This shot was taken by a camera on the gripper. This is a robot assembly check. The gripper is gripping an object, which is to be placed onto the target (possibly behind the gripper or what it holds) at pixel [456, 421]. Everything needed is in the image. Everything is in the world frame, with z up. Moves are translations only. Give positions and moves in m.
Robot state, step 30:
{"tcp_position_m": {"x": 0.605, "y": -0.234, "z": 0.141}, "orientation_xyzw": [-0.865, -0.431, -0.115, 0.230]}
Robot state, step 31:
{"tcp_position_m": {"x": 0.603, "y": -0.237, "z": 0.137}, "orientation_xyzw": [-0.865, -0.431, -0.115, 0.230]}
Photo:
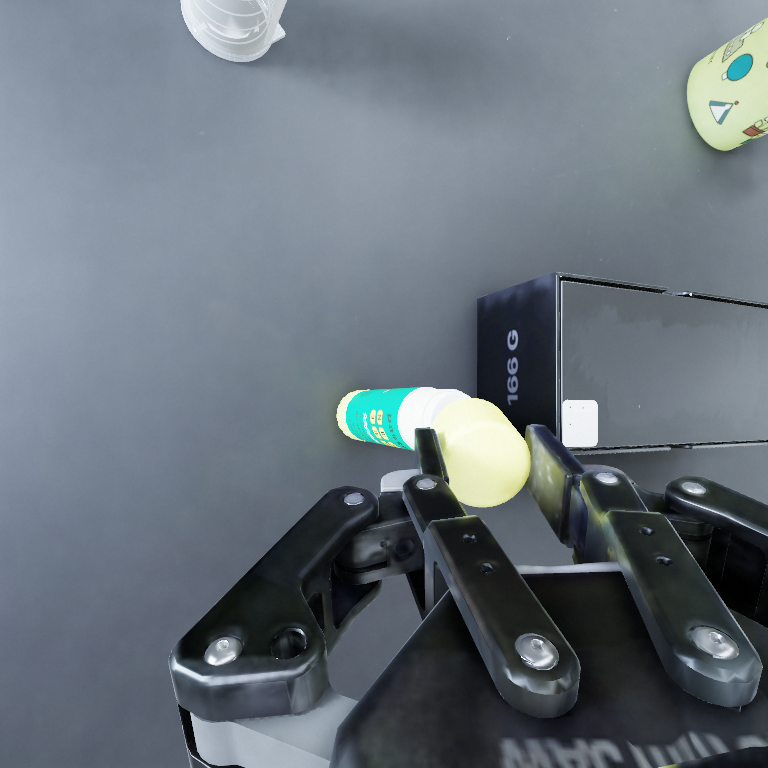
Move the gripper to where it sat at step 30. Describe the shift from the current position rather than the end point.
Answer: {"x": 0.002, "y": 0.003, "z": 0.004}
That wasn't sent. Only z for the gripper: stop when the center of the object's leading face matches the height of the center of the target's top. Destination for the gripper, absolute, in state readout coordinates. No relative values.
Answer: {"x": 0.603, "y": -0.237, "z": 0.125}
